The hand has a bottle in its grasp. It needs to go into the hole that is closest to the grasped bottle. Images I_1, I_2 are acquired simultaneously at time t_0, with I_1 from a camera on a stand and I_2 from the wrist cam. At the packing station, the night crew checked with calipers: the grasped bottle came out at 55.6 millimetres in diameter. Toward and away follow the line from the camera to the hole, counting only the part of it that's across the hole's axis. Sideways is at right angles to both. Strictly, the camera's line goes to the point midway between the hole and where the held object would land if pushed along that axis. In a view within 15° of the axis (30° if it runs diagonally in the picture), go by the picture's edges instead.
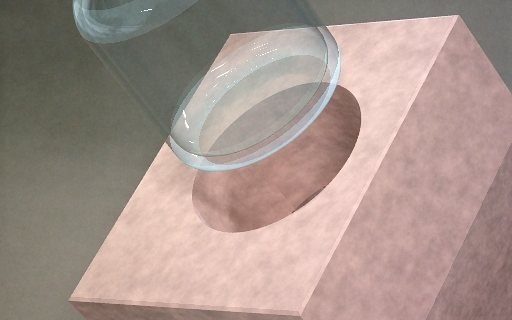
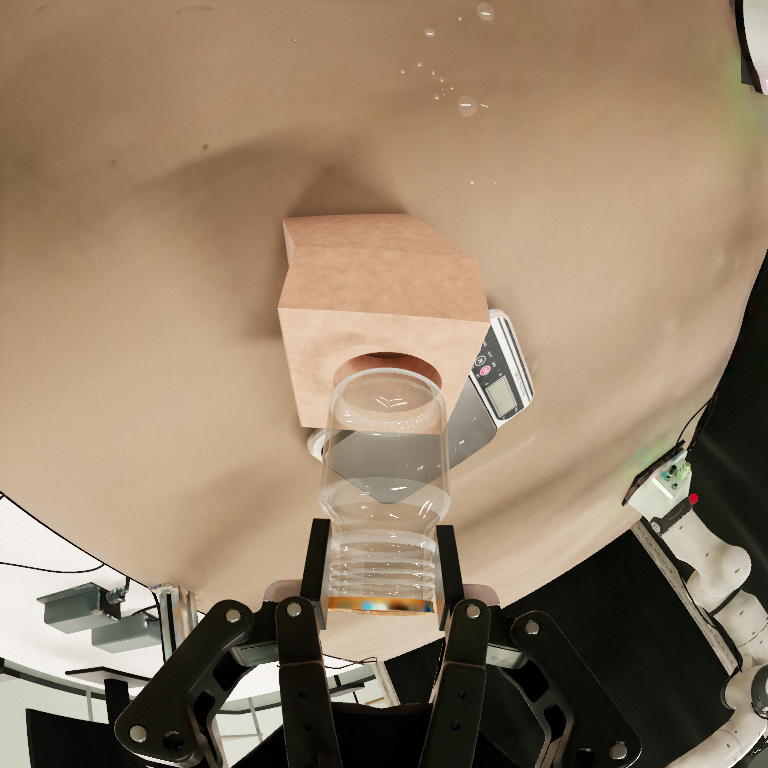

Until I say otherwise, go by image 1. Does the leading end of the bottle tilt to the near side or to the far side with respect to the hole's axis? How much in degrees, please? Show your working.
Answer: If it were straight, the bottle would be seen about 58° from end-on
It's seen about 60° from end-on
Its tail end leans 60 - 58 = 2° to the far side, so its leading end points to the near side
=> 2 degrees to the near side
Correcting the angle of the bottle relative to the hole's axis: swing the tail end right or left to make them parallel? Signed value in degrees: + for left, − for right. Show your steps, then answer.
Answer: Leading end at (263, 108)
30 mm back along its center line: (207, 32)
If it were straight, that would be at (206, 36)
The difference has a component of 2.8 px right
At about 3.64 px/mm, that's 2.8 / 3.64 = 0.8 mm
Its tail end leans asin(0.8 / 30) = 2° that way, so its leading end points left
=> 2
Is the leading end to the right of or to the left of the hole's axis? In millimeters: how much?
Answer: 5.8 mm right
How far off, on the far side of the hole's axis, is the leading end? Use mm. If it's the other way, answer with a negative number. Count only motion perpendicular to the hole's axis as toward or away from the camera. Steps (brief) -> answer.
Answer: Image 1: leading end at (263, 108), hole at (275, 155)
Image 2: leading end at (388, 398), hole at (387, 385)
Let g be the gap along the axis, d the offset away from image 1's camera, and s the offset to the right in image 1
s ≈ 5.8 mm
In image 1 it looks 12.3 mm out along the axis: 0.83 g + 0.56 d = 12.3
In image 2 it looks 6.2 mm out along the axis: 0.84 g - 0.36 d - 0.42 s = 6.2
Solving: g = 12.0 mm, d = 4.1 mm
=> 4.1
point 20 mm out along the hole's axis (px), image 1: (237, 108)
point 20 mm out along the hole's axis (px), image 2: (386, 419)
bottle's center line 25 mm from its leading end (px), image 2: (386, 444)
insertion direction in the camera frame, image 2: [0.02, -0.83, 0.55]
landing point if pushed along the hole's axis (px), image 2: (388, 378)
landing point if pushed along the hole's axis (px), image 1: (285, 136)
